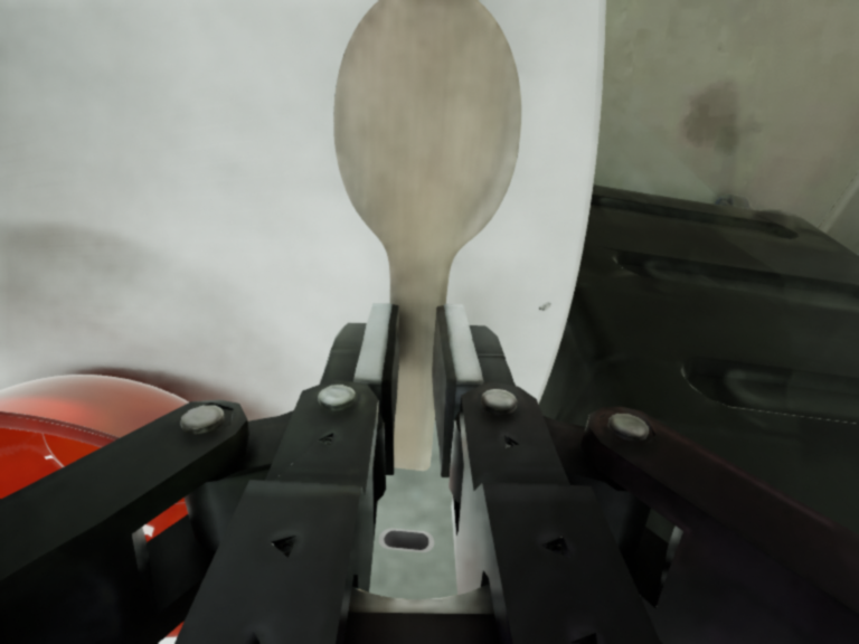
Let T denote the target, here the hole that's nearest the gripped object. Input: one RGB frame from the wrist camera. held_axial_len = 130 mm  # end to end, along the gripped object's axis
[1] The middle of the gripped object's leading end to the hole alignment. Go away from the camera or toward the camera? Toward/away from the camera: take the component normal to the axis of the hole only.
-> Toward
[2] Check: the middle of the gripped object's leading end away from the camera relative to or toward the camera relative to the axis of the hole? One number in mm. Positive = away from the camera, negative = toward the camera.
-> 13.5
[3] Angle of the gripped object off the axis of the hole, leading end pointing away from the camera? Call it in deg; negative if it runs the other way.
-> 6.5
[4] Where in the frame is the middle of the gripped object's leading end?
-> (408, 464)
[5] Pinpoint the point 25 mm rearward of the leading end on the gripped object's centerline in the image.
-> (411, 418)
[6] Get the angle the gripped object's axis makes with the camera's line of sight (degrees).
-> 31.7
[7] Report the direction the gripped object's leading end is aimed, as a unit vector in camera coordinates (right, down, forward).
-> [-0.06, 0.75, 0.66]
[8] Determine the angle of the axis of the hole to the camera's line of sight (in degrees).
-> 30.2
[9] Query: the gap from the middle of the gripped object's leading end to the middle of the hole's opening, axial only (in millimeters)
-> 21.3
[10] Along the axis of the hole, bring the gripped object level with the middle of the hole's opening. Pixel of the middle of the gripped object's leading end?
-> (408, 503)
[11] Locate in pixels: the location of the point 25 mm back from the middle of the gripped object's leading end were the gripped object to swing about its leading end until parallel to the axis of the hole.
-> (409, 410)
